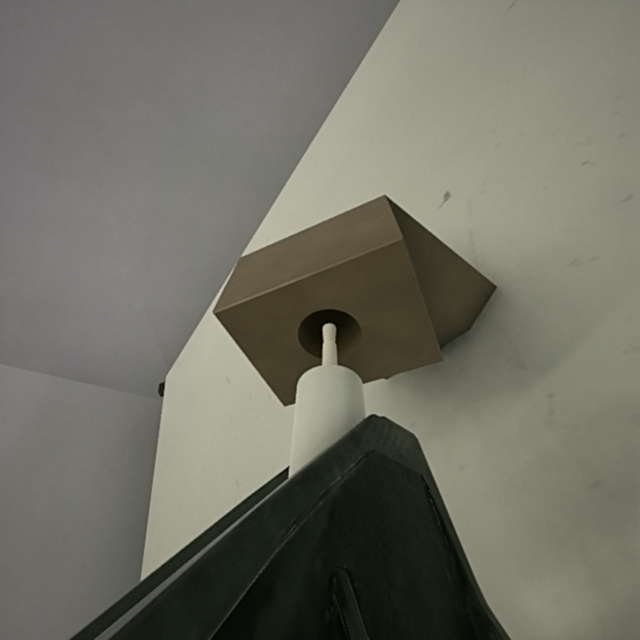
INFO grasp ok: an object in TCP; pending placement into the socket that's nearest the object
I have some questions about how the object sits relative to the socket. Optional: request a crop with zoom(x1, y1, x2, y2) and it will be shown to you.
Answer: zoom(200, 240, 430, 470)
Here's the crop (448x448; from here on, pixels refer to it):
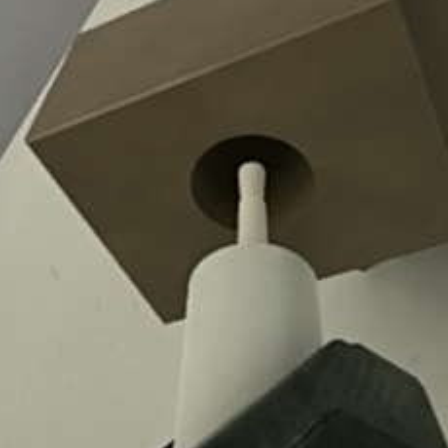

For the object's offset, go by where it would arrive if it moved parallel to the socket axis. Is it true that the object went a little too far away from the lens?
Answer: No

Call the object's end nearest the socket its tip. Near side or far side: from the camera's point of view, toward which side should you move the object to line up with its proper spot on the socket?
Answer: Far side
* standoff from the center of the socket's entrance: 2 mm
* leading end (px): (251, 168)
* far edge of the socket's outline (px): (251, 232)
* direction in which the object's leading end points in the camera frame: [0.01, -0.57, 0.82]
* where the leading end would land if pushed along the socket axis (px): (251, 160)
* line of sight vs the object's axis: 36°
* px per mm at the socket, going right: 6.4
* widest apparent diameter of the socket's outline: 125 px
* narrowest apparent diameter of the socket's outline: 98 px
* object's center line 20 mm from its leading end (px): (253, 262)
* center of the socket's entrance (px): (252, 186)
